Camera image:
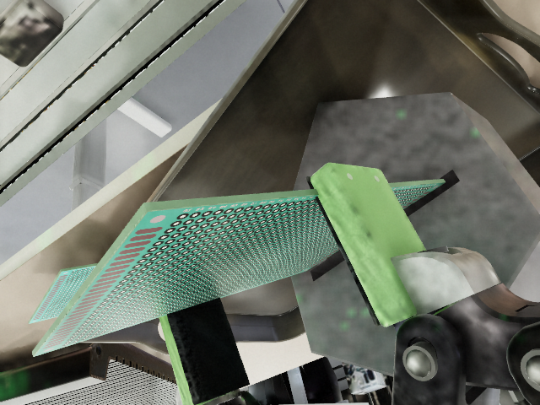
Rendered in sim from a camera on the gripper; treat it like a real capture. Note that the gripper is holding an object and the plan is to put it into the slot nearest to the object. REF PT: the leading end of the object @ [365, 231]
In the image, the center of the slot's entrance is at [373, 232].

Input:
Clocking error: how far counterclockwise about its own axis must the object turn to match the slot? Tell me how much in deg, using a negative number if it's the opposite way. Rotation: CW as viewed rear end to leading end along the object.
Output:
3

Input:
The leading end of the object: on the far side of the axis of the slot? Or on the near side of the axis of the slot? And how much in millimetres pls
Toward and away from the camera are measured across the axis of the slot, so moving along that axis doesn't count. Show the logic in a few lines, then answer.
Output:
Leading end at [365, 231], slot at [373, 232]
Gap along the axis ≈ 6.4 mm
Pushed straight in, it lands at [374, 233]
Its miss has a component of 0.5 px to the near side
Scale that way ≈ 1.84 px/mm
Offset = 0.5 / 1.84 = 0.3 mm
Answer: 0.3 mm to the near side

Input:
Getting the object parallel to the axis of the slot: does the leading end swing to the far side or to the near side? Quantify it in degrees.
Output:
11 degrees to the near side

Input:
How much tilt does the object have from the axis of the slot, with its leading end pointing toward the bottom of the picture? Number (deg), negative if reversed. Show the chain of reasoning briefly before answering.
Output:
Leading end at [365, 231]
50 mm back along its center line: [288, 250]
If it were straight, that would be at [276, 208]
The difference has a component of 36.3 px toward the bottom of the picture
At about 2.86 px/mm, that's 36.3 / 2.86 = 12.7 mm
Its rear end leans asin(12.7 / 50) = 15° that way, so its leading end points toward the top of the picture
Answer: -15

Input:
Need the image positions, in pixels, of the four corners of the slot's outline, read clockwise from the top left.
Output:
[310, 271], [452, 169], [459, 181], [313, 281]

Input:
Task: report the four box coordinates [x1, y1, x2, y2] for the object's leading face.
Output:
[304, 178, 445, 271]

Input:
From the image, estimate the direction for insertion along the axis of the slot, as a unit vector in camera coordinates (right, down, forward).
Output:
[0.78, 0.21, 0.59]

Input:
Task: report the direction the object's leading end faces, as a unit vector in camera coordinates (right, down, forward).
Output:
[0.69, -0.07, 0.72]
